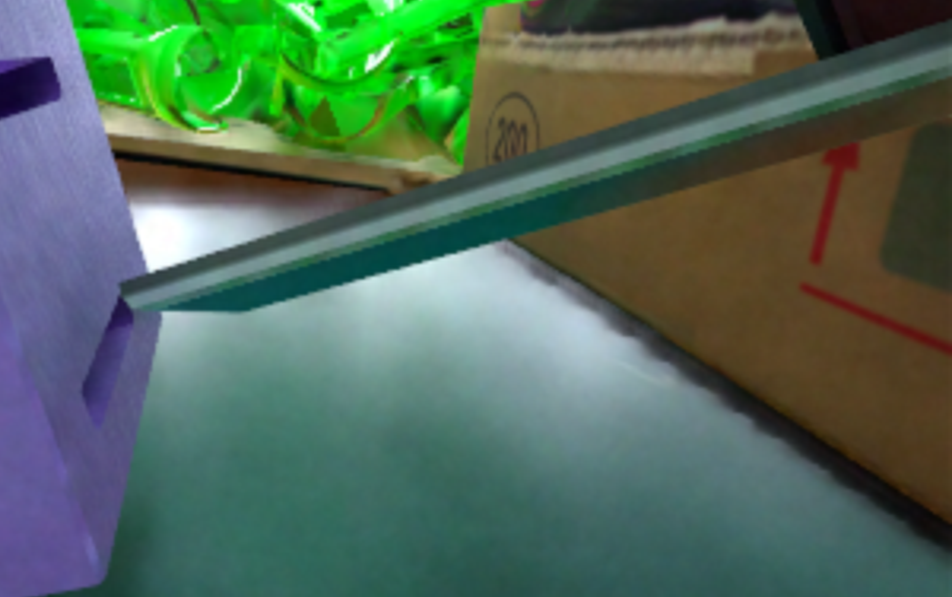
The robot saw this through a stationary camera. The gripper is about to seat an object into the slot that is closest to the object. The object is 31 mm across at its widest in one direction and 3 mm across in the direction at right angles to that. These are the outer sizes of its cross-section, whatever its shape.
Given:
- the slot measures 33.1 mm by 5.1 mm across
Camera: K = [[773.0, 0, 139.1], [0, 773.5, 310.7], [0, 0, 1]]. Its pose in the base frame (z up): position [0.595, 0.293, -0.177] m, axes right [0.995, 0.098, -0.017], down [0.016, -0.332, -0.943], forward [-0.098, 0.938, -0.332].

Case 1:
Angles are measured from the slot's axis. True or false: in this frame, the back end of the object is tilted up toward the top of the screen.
True

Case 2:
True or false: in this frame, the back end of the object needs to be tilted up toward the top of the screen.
False

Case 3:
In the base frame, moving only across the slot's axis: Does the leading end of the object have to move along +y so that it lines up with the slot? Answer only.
yes

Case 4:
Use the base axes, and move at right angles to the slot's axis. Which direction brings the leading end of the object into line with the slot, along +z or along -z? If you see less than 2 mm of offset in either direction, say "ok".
-z

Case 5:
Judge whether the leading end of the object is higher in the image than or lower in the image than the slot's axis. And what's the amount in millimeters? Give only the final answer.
3 mm higher

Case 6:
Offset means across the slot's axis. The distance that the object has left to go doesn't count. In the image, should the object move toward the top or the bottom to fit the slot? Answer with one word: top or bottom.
bottom

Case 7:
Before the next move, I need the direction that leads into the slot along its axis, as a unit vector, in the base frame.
[-0.96, 0.00, -0.27]

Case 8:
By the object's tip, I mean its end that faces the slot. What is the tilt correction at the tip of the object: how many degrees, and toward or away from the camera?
12° toward the camera

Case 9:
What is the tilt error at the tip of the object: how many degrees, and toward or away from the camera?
12° away from the camera

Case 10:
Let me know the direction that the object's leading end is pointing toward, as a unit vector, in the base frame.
[-0.91, 0.20, -0.36]

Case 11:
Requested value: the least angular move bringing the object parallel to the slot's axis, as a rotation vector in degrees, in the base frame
[-3, 6, 11]

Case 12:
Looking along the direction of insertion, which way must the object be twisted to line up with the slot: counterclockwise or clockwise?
counterclockwise

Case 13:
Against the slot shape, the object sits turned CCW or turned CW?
CW

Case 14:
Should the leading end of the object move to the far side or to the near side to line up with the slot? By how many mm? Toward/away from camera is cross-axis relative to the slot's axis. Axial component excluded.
3 mm to the far side
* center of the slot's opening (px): [113, 347]
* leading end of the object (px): [185, 302]
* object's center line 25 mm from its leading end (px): [428, 231]
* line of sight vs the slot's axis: 77 degrees
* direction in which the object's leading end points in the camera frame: [-0.88, 0.26, 0.39]
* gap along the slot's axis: 10 mm
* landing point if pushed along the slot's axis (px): [100, 323]
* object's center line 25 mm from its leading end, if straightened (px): [426, 240]
